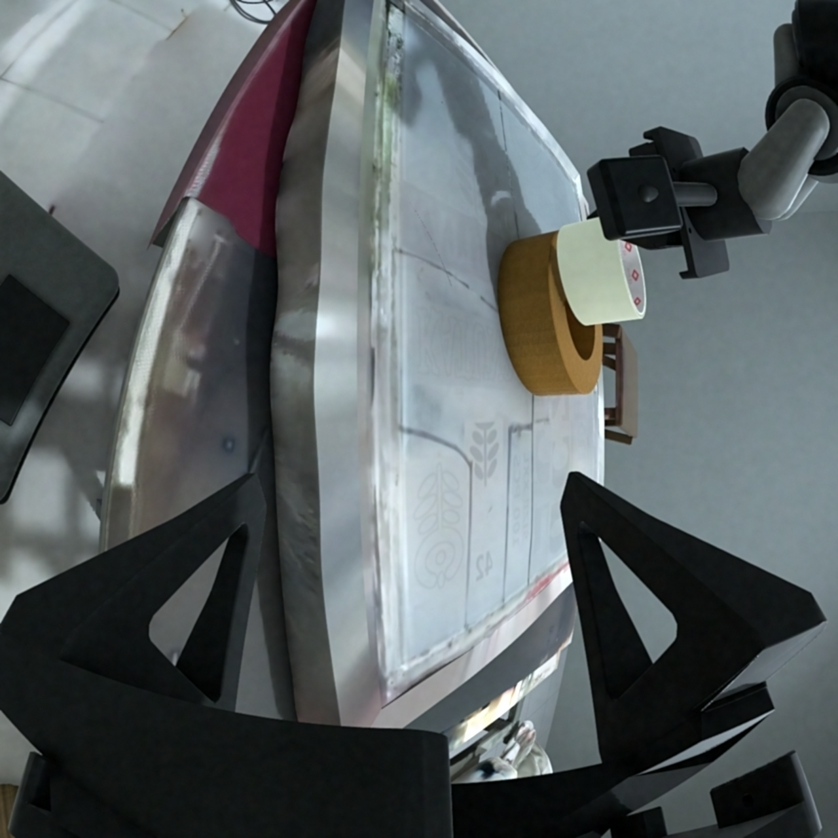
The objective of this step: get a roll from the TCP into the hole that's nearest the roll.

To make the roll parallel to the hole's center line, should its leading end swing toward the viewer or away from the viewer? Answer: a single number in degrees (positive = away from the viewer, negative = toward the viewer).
-2

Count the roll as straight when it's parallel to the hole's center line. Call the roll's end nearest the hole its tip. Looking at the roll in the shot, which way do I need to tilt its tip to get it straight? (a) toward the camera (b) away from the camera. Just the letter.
a

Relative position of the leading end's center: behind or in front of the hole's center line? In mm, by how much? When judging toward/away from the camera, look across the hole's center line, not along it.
Unclear from this view: probably between 21 mm in front and 7 mm in front. A closer look or another angle would help.
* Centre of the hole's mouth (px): (580, 311)
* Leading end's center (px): (577, 274)
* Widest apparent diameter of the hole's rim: 99 px
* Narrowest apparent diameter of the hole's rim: 28 px
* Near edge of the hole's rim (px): (566, 315)
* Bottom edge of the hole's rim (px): (588, 359)
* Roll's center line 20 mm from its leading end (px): (600, 270)
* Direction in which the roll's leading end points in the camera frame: [-0.74, 0.02, 0.67]
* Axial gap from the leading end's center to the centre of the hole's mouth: 8 mm
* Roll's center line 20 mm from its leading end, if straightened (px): (600, 271)
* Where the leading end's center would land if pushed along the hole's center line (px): (569, 276)
